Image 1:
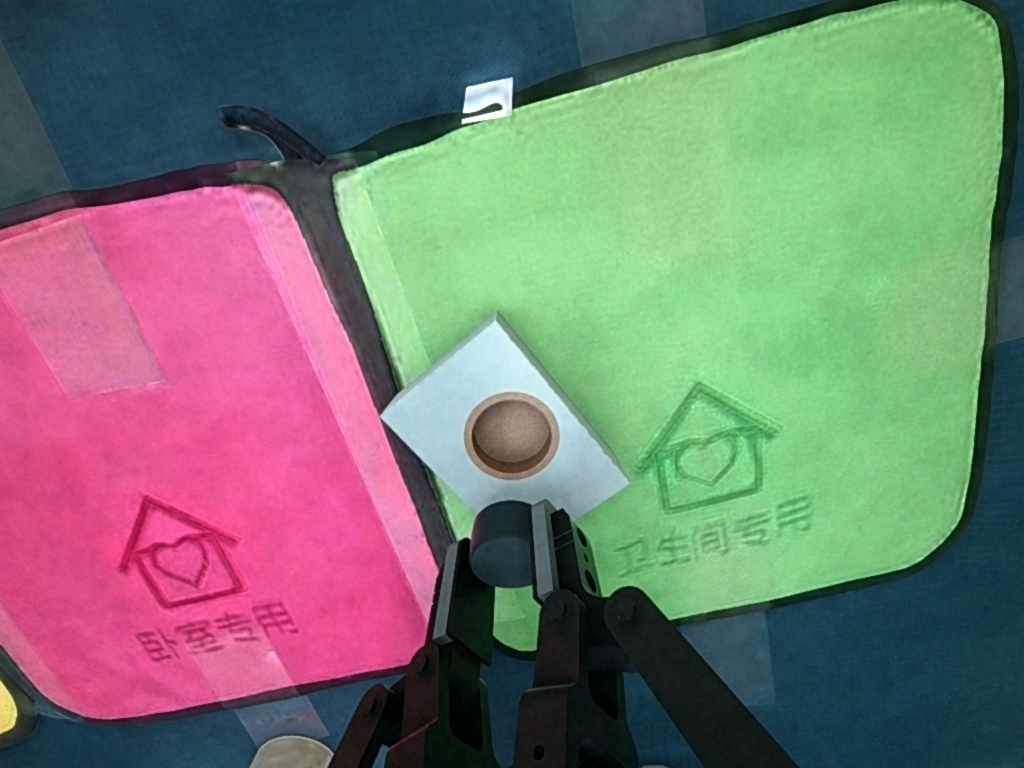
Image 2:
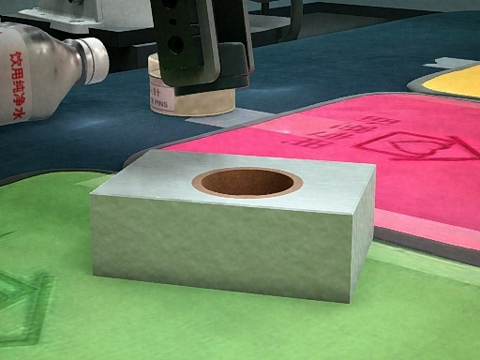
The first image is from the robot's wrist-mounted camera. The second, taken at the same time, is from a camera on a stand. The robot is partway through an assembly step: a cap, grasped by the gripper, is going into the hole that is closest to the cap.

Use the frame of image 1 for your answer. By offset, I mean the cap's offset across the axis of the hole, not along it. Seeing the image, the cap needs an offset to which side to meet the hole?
The right

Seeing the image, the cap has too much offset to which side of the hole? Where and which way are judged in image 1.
The left

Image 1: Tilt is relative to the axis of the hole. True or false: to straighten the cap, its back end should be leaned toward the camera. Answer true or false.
true

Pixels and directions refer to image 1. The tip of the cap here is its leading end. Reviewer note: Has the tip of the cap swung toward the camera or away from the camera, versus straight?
The tip has swung 13.6° toward the camera.

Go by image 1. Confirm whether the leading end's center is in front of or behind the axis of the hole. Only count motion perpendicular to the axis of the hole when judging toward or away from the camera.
Behind

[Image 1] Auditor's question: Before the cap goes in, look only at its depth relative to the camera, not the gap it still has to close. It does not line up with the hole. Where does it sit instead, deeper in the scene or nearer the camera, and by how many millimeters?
Deeper in the scene, 24 mm
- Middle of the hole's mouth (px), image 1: (511, 437)
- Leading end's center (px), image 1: (511, 526)
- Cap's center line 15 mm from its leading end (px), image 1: (510, 559)
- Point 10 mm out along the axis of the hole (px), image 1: (511, 447)
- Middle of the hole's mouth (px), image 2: (247, 181)
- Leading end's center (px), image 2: (212, 92)
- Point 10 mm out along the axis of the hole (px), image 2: (247, 156)
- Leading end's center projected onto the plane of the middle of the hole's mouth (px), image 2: (212, 168)
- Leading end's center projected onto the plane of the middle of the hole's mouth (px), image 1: (510, 485)

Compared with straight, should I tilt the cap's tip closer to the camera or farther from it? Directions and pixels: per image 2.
Farther from the camera.

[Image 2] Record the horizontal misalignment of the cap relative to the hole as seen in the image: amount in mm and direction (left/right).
13 mm left
